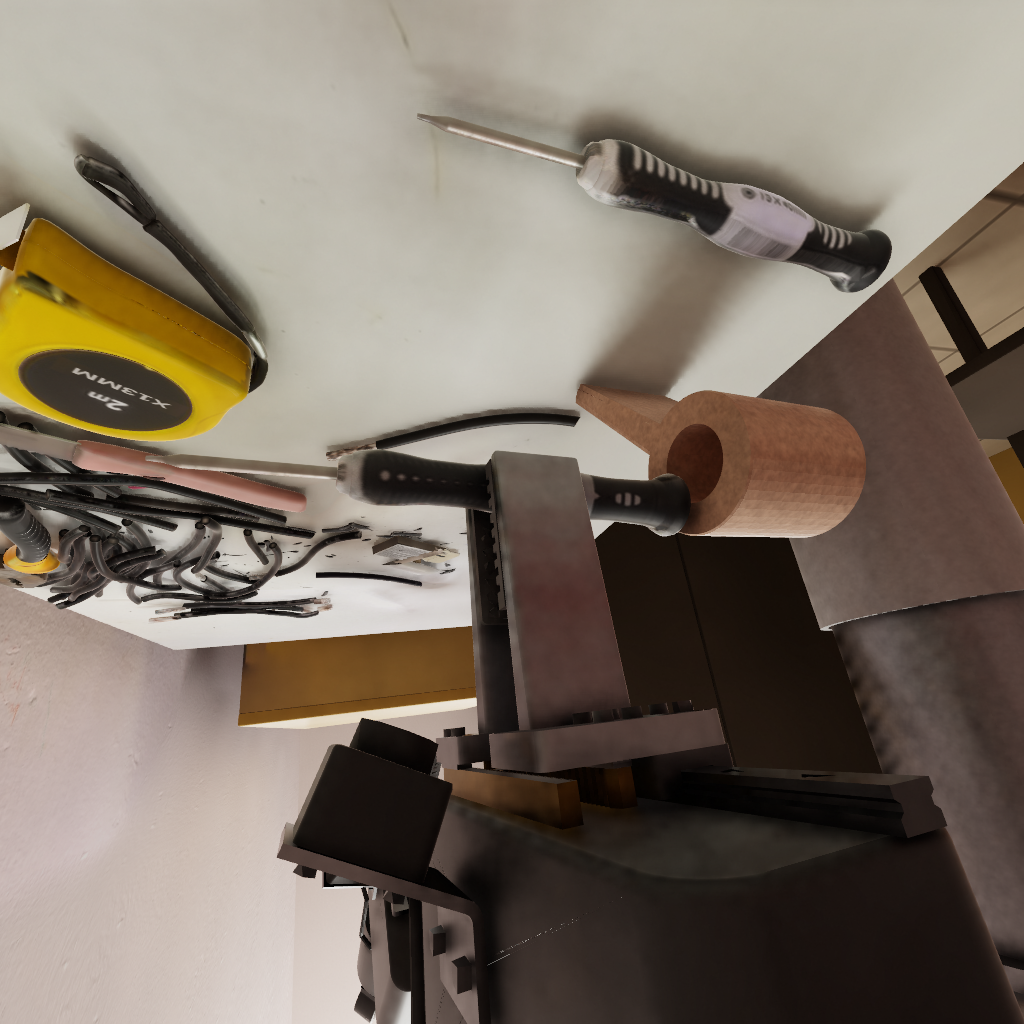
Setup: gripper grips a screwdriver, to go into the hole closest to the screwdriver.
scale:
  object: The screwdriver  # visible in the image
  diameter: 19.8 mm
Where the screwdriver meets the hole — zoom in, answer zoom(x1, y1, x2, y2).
zoom(510, 360, 770, 620)
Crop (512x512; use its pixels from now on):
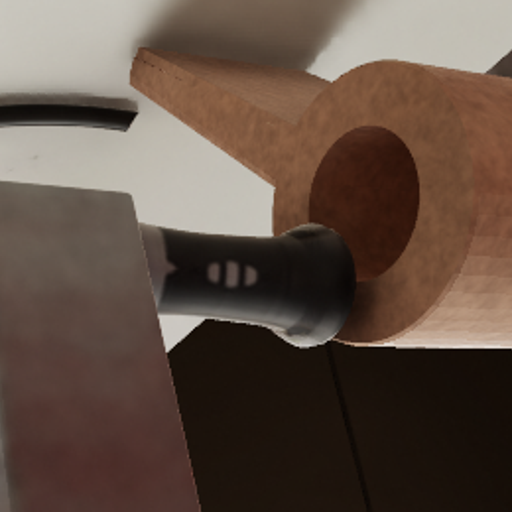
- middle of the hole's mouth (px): (359, 204)
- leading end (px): (320, 286)
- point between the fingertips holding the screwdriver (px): (16, 236)
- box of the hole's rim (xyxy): [308, 125, 419, 281]
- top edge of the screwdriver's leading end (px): (327, 226)
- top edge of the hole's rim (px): (367, 125)
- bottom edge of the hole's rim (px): (352, 281)
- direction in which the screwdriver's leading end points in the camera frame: [0.93, 0.07, 0.37]
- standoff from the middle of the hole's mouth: 0.8 mm
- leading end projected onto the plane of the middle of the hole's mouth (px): (324, 286)
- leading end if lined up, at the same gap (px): (355, 203)

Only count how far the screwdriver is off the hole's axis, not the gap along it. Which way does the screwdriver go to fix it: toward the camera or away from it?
Toward the camera, 6.4 mm.

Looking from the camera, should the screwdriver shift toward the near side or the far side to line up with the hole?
Near side

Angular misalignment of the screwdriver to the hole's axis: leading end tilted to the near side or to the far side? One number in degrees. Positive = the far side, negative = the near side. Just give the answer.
-1
